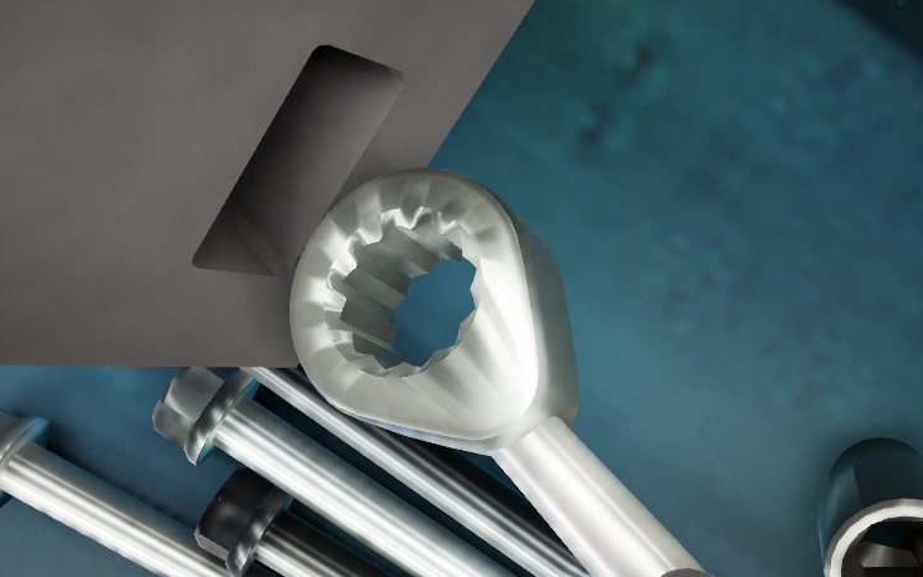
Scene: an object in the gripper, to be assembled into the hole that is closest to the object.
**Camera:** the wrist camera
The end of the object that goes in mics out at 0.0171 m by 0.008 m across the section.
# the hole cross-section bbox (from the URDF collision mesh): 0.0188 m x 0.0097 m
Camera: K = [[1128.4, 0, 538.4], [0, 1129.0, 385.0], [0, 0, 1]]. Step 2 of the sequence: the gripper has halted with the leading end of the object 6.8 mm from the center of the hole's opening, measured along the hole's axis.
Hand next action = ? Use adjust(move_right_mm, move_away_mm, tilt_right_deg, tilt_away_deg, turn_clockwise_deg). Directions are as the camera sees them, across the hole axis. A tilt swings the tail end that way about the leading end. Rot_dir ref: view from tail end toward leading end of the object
adjust(-0.1, -0.1, 0, 0, -16)

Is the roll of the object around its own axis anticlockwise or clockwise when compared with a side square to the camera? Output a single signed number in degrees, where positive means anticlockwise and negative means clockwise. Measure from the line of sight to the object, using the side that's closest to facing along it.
+9
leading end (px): [356, 228]
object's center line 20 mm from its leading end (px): [537, 425]
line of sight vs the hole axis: 51 deg
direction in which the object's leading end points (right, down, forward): [-0.63, -0.67, 0.39]
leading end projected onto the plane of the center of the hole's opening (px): [301, 169]
